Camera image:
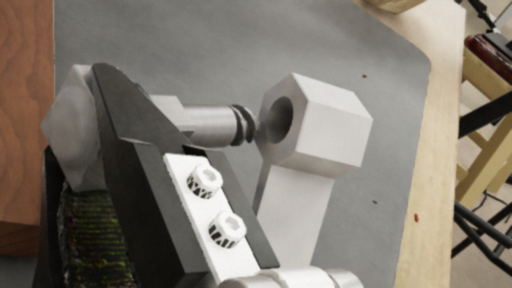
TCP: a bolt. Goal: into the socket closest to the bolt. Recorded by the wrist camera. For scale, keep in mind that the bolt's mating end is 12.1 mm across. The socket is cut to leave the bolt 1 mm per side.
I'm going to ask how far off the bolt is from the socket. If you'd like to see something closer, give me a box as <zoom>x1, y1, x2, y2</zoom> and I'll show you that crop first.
<zoom>160, 40, 340, 220</zoom>
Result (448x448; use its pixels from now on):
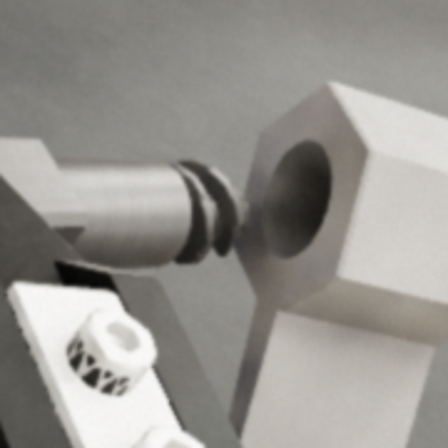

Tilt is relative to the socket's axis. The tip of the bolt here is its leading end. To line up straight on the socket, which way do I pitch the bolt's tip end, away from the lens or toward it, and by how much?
Toward the lens, 21.0°

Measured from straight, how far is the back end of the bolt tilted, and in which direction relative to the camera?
21.0°, toward the camera

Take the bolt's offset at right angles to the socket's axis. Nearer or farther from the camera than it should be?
farther

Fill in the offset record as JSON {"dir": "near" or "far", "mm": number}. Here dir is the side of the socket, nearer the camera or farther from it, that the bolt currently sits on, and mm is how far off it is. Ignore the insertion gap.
{"dir": "far", "mm": 7.3}

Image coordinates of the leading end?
(242, 211)

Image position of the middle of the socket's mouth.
(295, 199)

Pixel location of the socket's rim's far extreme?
(265, 191)

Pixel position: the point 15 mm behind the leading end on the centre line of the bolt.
(154, 213)

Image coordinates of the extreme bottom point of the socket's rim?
(280, 258)

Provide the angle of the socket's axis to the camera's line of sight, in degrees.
58.5

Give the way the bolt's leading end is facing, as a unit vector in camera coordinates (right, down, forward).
[0.65, -0.04, 0.76]

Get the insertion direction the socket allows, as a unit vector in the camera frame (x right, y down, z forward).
[0.84, 0.20, 0.50]

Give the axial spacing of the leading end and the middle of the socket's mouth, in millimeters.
2.2

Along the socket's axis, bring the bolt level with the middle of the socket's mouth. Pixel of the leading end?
(258, 215)
